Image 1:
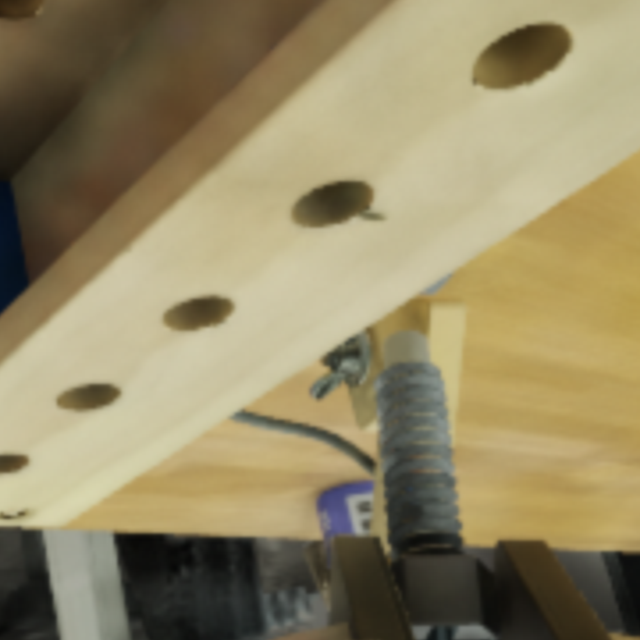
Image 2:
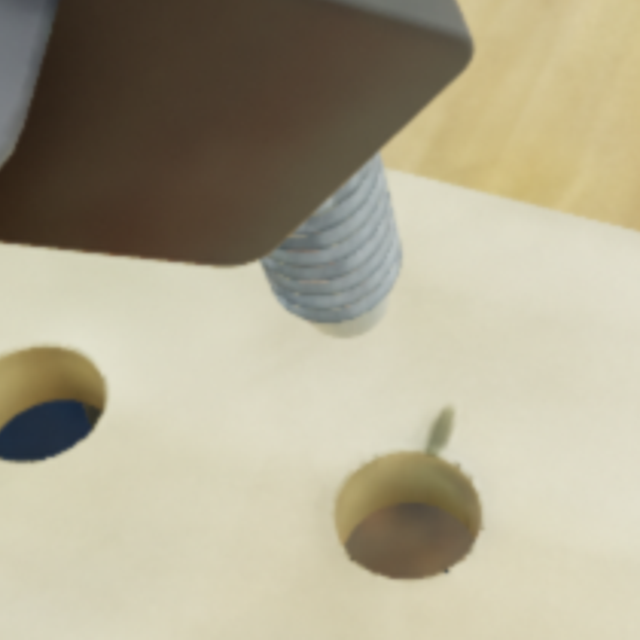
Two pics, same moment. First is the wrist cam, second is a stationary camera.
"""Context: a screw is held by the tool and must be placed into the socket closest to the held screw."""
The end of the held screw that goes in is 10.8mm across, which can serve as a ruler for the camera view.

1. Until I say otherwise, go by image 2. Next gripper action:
Tilt the screw's rear end 6° right and 12° farther from the camera, pivoting on its leading end. Shift the screw 4 mm right and 4 mm closer to the camera. Then push it straight in.
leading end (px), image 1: [405, 341]
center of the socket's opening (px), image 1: [332, 205]
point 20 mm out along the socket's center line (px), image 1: [360, 309]
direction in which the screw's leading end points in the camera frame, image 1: [0.00, -0.89, 0.45]
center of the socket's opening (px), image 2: [408, 512]
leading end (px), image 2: [347, 301]
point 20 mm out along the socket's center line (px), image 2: [404, 394]
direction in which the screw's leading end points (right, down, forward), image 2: [0.05, 0.45, 0.89]
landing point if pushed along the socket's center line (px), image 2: [361, 480]
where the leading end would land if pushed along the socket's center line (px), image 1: [363, 190]
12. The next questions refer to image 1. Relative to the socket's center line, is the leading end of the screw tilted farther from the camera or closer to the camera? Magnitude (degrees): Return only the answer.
farther, 11°
